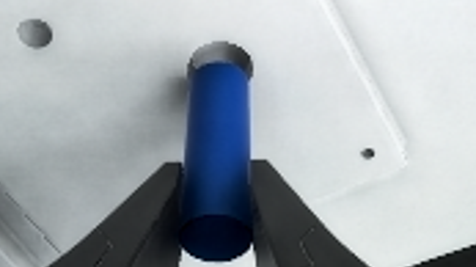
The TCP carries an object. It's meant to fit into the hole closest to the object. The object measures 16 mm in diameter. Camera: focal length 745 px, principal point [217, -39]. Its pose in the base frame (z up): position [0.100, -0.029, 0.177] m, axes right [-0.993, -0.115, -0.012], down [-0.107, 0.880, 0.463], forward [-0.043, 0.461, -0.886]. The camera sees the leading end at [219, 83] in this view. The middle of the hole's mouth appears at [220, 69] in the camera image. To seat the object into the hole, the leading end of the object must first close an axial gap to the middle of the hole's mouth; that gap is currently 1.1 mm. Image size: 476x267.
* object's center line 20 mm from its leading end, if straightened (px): [218, 133]
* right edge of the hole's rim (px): [252, 69]
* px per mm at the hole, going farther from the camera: 3.1
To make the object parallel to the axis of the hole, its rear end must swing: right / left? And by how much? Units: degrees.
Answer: 0°
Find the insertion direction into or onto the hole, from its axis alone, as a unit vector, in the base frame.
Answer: [0.00, 0.00, -1.00]
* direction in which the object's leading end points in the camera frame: [0.02, -0.54, 0.84]
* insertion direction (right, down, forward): [0.01, -0.46, 0.89]
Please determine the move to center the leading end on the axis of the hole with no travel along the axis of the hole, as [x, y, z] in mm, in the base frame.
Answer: [0.2, -3.7, 0.0]
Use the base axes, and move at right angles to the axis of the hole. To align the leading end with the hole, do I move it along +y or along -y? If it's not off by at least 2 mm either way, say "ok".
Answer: -y
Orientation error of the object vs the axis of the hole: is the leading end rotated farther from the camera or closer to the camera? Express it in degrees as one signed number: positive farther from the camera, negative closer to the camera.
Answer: -5
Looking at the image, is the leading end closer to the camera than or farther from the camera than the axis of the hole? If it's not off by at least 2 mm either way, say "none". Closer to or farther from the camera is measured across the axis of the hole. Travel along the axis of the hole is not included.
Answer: farther
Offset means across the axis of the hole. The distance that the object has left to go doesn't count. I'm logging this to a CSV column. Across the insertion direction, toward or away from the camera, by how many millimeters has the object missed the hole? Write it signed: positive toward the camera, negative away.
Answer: -3.7
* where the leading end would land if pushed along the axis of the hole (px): [219, 80]
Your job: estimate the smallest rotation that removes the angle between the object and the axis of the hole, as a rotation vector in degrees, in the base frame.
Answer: [5, 0, 0]
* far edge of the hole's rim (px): [219, 95]
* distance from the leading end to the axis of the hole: 3.7 mm
